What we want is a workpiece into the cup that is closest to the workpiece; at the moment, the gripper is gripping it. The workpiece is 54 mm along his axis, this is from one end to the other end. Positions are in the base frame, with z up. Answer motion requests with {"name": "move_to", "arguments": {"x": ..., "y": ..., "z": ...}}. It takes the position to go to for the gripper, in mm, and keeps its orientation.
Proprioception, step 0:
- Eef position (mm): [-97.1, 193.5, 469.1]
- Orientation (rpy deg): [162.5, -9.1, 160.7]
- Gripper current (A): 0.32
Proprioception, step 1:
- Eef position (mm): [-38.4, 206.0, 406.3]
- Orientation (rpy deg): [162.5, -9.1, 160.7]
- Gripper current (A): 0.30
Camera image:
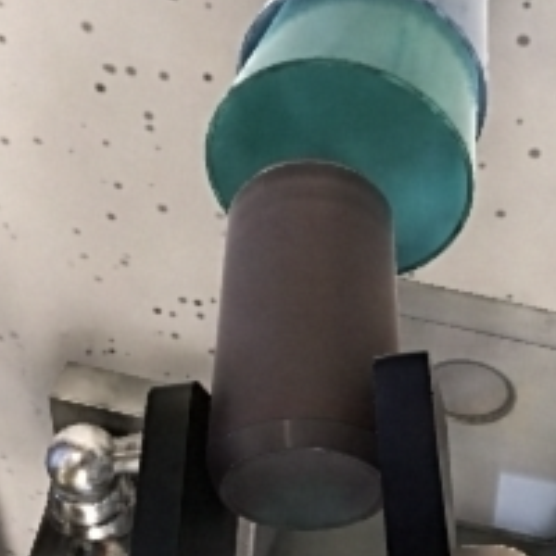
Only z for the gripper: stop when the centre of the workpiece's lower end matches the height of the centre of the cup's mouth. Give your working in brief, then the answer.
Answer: Now at [-38.4, 206.0, 406.3]
Move by [0.0, 0.0, -7.9]
x: -38.4 + 0.0 = -38.4
y: 206.0 + 0.0 = 206.0
z: 406.3 - 7.9 = 398.4
So: {"name": "move_to", "arguments": {"x": -38.4, "y": 206.0, "z": 398.4}}

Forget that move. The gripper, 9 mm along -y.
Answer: {"name": "move_to", "arguments": {"x": -38.4, "y": 197.0, "z": 406.3}}
